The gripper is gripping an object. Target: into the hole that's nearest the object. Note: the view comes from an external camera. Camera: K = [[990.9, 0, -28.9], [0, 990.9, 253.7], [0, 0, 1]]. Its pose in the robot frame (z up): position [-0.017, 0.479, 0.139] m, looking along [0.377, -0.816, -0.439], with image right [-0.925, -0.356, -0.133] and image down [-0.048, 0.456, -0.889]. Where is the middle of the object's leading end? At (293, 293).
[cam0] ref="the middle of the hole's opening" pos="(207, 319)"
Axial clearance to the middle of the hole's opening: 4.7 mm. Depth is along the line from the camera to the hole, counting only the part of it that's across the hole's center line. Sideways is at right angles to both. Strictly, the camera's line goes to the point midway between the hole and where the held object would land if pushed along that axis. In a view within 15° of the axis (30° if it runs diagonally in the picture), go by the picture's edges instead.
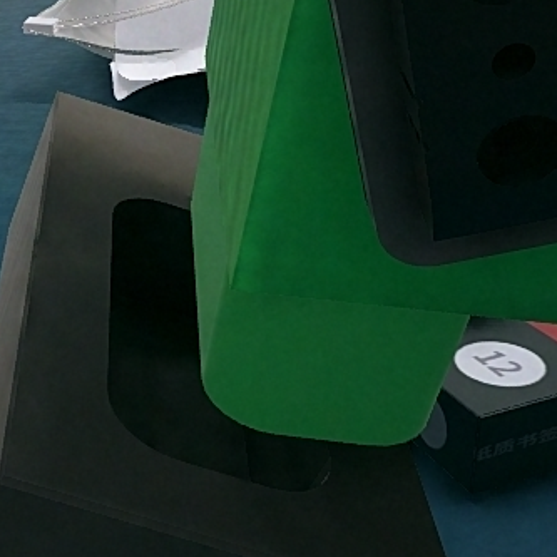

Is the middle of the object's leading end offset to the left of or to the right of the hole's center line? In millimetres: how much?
8.5 mm right
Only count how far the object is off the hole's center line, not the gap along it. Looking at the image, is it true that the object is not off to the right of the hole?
No
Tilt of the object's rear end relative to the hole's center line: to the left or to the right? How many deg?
12° left
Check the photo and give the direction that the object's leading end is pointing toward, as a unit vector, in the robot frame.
[0.20, -0.09, -0.97]
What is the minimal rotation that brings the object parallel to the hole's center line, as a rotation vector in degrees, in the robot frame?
[5, -13, 2]
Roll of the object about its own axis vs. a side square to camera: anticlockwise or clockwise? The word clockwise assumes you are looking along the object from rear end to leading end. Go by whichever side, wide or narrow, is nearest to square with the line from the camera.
Anticlockwise
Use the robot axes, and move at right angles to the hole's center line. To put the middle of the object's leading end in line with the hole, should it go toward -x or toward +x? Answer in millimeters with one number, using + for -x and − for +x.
-8.8
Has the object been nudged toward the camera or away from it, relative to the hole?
Away from it
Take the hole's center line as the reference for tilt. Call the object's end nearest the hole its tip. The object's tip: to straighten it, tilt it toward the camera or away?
Toward, by 7°.
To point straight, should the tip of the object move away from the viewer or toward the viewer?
toward
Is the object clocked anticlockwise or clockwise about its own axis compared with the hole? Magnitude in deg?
0°
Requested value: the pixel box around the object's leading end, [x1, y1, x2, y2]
[188, 180, 442, 456]
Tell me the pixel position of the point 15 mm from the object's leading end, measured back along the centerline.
(316, 206)
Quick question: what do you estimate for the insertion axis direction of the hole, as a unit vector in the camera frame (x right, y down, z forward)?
[-0.26, 0.79, 0.56]
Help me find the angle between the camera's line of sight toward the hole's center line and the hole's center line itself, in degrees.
58
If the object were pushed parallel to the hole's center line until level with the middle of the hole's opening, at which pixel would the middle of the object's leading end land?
(278, 318)
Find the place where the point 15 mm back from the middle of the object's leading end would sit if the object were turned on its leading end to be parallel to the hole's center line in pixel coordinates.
(341, 209)
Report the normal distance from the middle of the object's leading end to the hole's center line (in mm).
12.9
